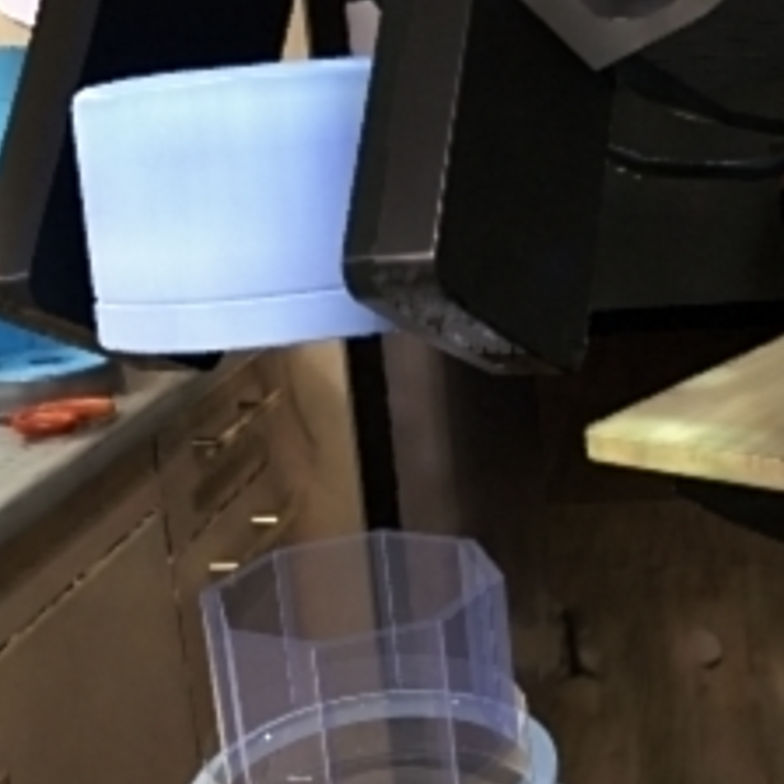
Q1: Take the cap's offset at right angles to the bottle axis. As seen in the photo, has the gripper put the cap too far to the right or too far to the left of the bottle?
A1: It has put it too far to the left.
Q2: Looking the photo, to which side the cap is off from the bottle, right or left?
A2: Left
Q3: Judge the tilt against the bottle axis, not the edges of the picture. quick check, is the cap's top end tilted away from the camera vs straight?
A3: yes
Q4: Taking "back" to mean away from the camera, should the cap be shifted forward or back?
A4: back
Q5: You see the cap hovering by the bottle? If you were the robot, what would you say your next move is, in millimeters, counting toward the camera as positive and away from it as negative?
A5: -1.3 mm
